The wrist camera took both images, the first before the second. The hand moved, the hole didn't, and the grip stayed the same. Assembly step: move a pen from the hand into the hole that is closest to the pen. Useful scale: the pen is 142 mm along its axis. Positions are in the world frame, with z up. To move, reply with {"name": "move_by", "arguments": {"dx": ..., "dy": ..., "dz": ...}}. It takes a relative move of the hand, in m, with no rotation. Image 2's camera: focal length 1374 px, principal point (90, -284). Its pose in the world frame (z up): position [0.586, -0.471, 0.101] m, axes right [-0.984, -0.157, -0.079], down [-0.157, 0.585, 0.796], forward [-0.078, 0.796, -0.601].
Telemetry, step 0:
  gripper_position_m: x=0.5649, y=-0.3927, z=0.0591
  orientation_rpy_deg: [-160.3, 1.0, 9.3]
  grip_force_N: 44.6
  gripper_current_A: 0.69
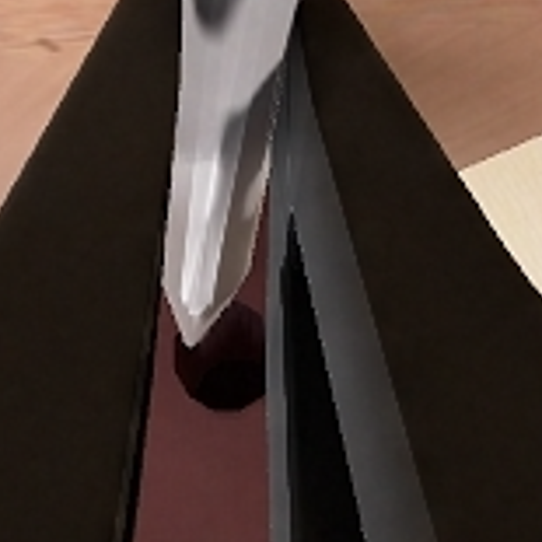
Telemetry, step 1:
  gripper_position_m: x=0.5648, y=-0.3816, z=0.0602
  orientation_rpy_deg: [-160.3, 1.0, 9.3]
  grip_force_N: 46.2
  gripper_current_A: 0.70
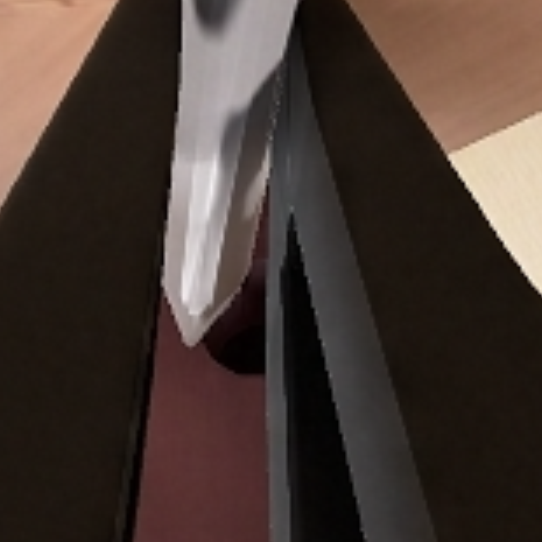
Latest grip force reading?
46.2 N

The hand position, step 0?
x=0.5649, y=-0.3927, z=0.0591

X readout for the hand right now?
0.5648 m
